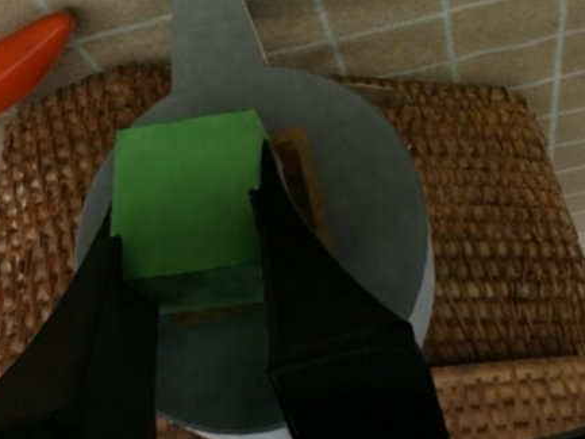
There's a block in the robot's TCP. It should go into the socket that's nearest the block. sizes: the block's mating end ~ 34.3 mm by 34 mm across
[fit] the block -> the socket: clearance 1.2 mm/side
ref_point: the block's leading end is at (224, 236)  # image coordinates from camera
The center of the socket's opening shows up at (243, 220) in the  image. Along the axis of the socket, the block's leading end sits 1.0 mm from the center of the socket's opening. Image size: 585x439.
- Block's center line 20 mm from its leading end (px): (203, 210)
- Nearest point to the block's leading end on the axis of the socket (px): (242, 219)
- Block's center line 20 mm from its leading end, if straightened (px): (202, 208)
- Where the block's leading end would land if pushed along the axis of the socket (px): (225, 237)
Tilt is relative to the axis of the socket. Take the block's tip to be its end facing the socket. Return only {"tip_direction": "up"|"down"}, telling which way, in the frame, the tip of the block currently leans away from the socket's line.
{"tip_direction": "up"}
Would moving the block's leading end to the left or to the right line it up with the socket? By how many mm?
4.7 mm right
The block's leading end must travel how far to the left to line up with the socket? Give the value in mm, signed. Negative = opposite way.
-4.7
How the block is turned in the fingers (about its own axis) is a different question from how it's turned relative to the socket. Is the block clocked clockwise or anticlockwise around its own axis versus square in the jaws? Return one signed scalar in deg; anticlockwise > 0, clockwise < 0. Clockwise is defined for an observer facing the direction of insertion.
-7
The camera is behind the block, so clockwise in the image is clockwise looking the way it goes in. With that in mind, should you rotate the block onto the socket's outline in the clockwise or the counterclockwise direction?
Rotate it in the counterclockwise direction.
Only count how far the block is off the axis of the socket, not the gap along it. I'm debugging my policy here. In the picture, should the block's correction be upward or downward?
Upward
